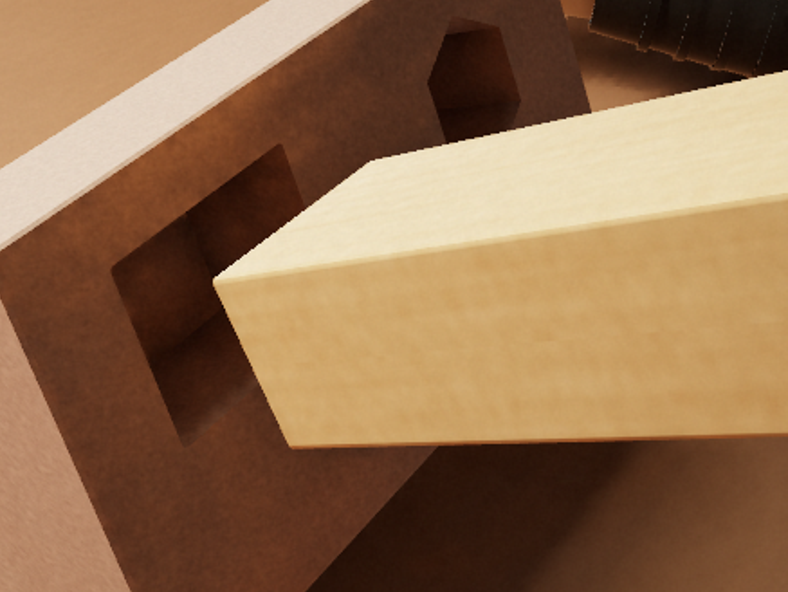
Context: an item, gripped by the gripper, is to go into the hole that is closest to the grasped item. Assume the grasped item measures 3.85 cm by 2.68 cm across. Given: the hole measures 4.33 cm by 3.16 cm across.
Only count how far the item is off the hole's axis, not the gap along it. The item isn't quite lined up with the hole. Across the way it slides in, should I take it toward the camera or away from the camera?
away
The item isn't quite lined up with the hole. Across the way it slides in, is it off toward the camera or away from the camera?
toward
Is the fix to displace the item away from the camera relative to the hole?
Yes
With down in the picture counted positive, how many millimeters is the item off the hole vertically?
1.3 mm
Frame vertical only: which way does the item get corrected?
Toward the top
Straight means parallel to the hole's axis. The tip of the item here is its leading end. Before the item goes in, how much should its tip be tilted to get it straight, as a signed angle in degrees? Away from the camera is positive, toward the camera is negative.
-4°
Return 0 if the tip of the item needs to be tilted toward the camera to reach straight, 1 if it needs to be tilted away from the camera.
0
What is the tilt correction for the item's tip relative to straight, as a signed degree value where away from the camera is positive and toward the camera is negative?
-4°
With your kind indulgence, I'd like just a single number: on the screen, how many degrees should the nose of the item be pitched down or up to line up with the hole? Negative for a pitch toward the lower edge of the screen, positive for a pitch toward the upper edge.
+6°
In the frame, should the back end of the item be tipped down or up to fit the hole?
down
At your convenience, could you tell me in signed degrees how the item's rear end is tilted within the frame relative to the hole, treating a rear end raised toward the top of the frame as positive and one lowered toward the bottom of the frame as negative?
+6°
